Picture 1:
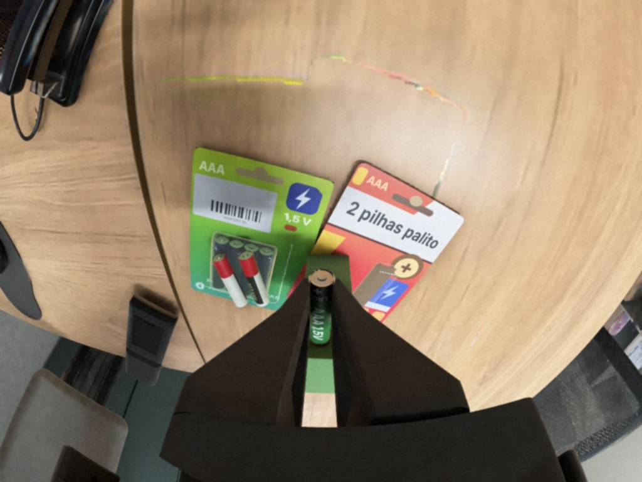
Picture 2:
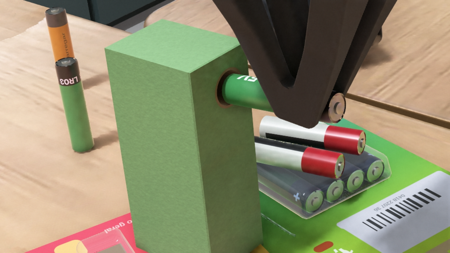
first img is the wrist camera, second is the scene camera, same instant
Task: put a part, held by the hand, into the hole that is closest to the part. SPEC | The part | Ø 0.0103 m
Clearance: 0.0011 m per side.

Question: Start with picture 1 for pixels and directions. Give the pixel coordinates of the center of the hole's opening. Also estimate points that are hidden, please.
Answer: [320, 337]
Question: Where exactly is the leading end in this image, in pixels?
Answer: [319, 336]
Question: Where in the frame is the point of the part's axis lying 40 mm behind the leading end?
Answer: [321, 283]
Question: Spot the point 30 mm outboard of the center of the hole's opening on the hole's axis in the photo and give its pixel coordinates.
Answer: [322, 295]
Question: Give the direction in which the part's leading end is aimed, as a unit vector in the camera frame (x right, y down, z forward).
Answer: [-0.02, 0.77, 0.64]
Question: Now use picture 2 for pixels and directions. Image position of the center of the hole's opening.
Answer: [229, 87]
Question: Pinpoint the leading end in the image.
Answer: [230, 88]
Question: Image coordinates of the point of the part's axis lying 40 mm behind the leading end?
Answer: [328, 106]
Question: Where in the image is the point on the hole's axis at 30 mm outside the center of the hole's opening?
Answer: [300, 109]
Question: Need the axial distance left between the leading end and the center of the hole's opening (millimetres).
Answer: 0.5 mm
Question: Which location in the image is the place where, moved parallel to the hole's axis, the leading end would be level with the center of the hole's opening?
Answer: [229, 88]
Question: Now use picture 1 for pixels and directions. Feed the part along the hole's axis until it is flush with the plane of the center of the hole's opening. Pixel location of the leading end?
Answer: [319, 336]
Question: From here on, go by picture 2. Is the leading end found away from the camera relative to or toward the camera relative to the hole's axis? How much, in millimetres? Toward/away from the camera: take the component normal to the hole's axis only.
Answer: away, 0.5 mm
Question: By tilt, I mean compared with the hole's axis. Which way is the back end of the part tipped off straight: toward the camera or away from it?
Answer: The back end is tipped toward the camera.
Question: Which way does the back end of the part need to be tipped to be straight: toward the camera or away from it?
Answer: The back end needs to be tipped away from the camera.
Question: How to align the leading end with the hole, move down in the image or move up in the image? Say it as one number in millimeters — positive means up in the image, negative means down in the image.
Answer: 0.0
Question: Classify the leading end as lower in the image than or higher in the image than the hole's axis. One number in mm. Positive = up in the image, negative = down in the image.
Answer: 0.0
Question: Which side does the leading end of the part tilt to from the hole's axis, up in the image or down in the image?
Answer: down
